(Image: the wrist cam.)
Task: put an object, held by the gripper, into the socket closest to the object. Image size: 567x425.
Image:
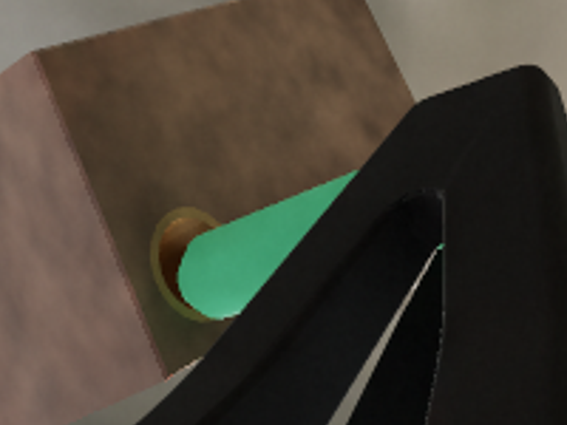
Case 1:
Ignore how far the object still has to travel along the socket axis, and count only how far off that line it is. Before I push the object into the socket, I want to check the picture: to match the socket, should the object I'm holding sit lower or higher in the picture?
higher

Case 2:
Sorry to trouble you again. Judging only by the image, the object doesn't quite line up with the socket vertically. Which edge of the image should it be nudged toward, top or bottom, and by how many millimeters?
Top, 2 mm

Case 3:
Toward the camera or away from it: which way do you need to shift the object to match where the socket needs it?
Away

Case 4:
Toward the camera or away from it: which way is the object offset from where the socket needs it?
Toward

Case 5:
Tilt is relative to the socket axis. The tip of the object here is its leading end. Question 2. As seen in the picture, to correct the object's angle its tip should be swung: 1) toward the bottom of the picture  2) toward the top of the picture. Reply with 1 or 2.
1

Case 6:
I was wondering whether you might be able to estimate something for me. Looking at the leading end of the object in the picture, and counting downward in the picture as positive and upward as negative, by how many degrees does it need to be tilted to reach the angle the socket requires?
+4.6°

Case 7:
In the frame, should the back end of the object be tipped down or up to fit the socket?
up

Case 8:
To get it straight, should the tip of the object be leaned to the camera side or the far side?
Lean it 3.9° to the far side.

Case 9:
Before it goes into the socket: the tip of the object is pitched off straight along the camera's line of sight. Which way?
Toward the lens
